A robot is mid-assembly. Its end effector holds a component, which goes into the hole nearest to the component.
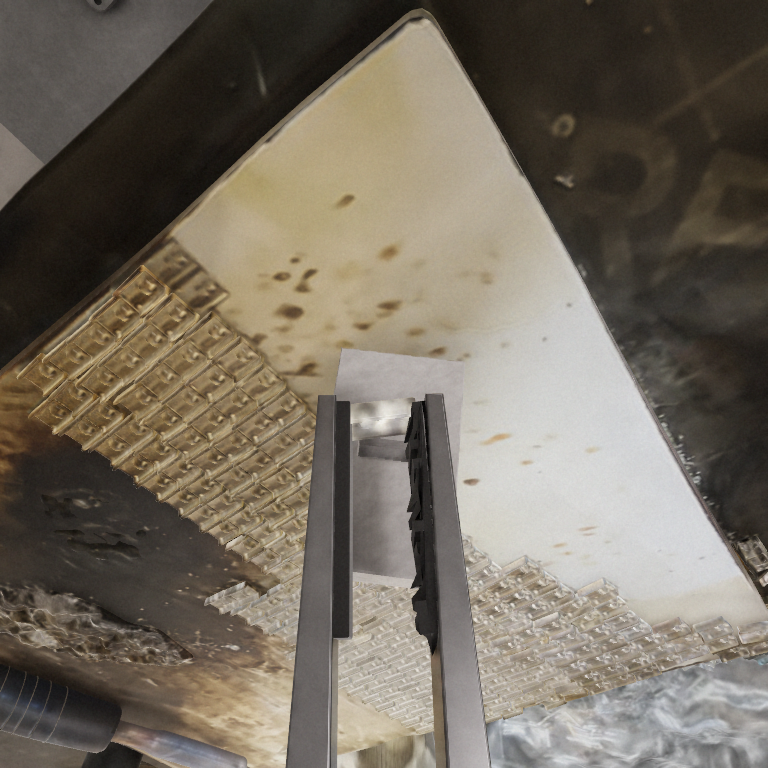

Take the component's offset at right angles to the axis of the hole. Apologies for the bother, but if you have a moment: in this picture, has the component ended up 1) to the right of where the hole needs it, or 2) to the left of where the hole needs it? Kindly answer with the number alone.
2
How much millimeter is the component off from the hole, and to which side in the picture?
2.1 mm to the left
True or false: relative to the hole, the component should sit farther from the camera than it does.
True
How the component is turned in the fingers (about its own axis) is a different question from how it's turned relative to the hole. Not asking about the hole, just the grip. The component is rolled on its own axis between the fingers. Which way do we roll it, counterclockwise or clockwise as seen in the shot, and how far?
Clockwise, 6°
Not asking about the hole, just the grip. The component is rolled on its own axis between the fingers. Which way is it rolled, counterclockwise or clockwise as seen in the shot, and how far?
Counterclockwise, 6°
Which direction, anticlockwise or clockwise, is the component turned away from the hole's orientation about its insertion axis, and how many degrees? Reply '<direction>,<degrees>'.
anticlockwise,14
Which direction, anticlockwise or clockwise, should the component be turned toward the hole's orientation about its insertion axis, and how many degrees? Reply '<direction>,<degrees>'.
clockwise,14
